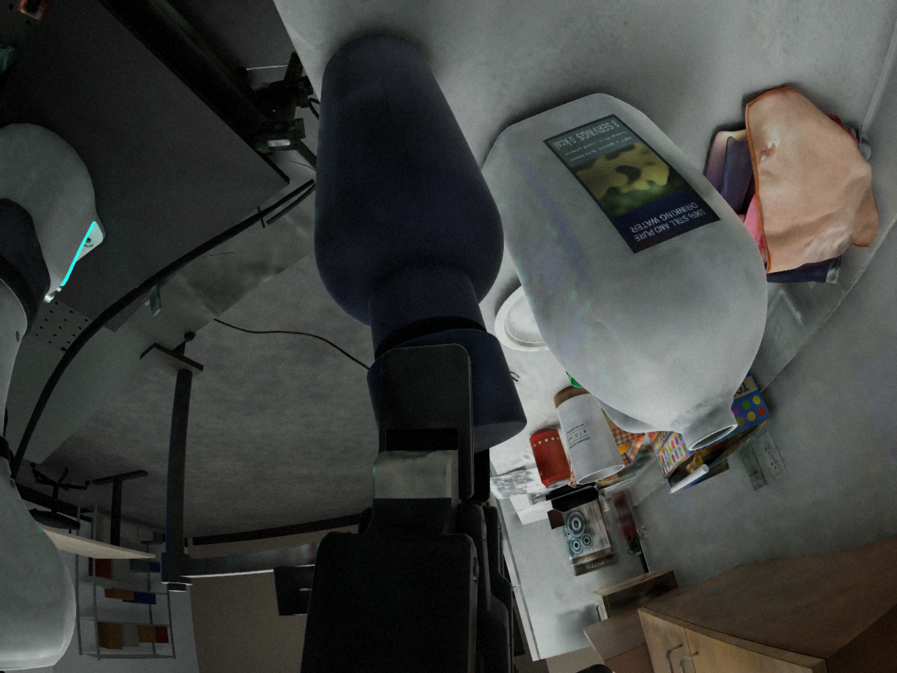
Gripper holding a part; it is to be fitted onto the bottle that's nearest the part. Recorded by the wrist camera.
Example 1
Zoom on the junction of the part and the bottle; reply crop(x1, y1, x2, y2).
crop(290, 200, 510, 420)
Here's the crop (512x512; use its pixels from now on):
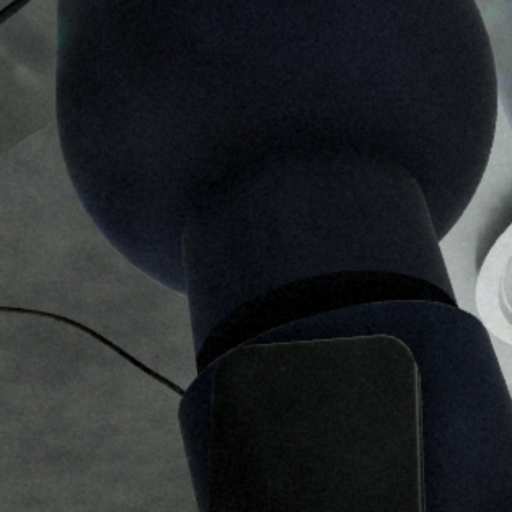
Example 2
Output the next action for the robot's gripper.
Swing the part's back end 3° left and 8° towards the camera, pivoting on its leading end. Then guide it straight on.
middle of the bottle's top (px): (331, 353)
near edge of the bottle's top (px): (314, 274)
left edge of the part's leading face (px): (180, 420)
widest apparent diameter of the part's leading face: 320 px
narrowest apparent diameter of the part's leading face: 123 px
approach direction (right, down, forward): [-0.20, -0.82, 0.54]
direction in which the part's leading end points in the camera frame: [-0.27, -0.87, 0.42]
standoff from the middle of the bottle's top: 0.004 m
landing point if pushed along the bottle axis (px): (328, 352)
